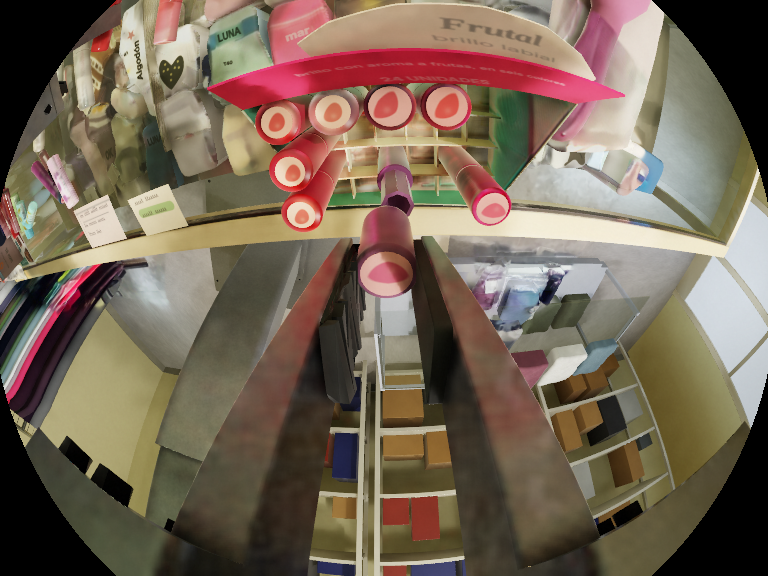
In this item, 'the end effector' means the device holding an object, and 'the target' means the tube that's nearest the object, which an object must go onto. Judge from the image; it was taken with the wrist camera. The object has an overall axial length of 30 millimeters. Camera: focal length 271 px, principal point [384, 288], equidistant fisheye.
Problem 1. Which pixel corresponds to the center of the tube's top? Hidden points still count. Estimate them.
[397, 206]
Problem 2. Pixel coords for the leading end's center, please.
[386, 227]
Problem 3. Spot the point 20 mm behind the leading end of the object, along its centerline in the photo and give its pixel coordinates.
[386, 255]
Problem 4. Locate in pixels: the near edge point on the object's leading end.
[385, 205]
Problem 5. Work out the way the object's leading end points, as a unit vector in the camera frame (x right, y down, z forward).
[0.01, -0.60, 0.80]
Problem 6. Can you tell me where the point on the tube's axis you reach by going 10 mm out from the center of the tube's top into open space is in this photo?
[398, 218]
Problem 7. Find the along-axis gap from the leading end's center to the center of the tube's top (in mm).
11.8
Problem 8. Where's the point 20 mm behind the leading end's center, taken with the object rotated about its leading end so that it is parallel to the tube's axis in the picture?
[387, 261]
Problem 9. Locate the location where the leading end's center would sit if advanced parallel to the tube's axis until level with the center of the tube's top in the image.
[386, 212]
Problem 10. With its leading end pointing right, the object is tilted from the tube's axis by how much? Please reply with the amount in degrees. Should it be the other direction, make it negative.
0
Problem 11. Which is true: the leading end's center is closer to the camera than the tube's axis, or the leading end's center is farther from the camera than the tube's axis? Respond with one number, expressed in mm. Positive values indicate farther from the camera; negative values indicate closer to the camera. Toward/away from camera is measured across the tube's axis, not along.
2.6
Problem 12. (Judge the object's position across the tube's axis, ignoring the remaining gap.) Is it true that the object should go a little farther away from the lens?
No
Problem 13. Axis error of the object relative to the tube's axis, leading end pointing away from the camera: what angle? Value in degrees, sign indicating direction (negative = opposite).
6
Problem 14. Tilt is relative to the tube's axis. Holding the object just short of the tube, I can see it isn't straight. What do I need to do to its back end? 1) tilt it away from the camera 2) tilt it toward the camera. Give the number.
1
